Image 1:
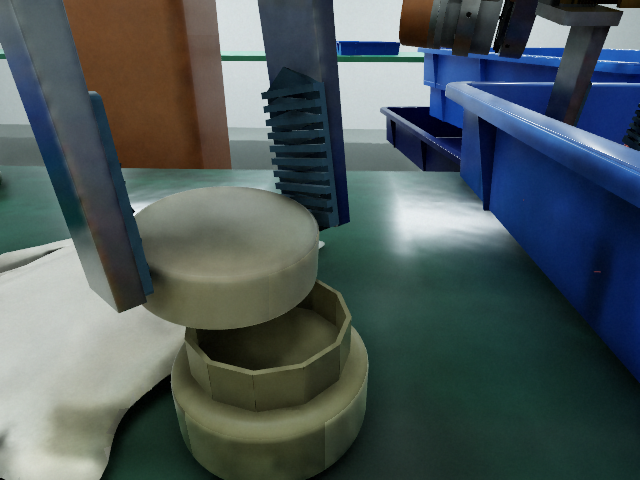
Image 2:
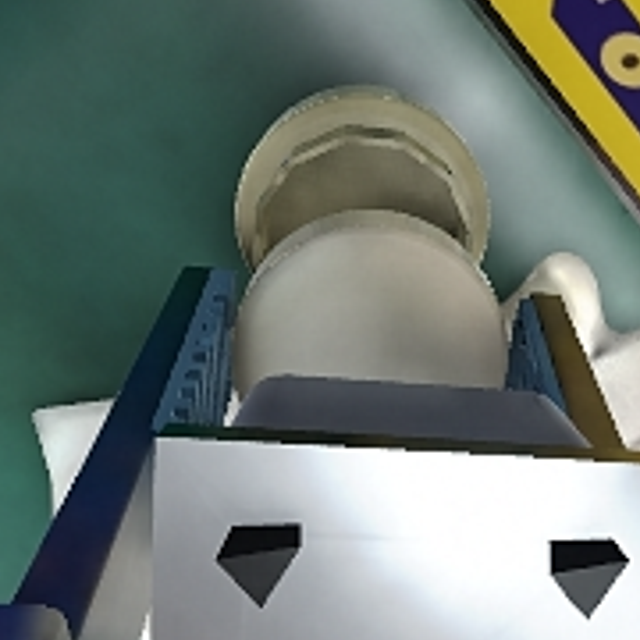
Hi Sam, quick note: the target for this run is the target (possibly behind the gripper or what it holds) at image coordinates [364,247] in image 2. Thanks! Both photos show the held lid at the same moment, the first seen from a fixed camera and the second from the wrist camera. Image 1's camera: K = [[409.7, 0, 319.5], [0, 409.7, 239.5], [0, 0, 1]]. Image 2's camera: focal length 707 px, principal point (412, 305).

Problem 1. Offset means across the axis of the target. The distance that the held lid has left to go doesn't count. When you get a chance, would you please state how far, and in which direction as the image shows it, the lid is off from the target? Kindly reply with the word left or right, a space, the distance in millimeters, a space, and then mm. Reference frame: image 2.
right 1.3 mm
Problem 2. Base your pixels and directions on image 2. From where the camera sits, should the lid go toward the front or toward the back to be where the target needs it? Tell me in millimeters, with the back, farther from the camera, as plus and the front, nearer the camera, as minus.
-16.0 mm
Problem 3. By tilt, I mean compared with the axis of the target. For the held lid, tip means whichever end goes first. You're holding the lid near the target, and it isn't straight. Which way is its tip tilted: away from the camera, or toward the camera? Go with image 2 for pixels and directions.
away
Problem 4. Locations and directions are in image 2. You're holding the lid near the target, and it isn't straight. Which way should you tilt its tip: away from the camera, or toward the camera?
toward
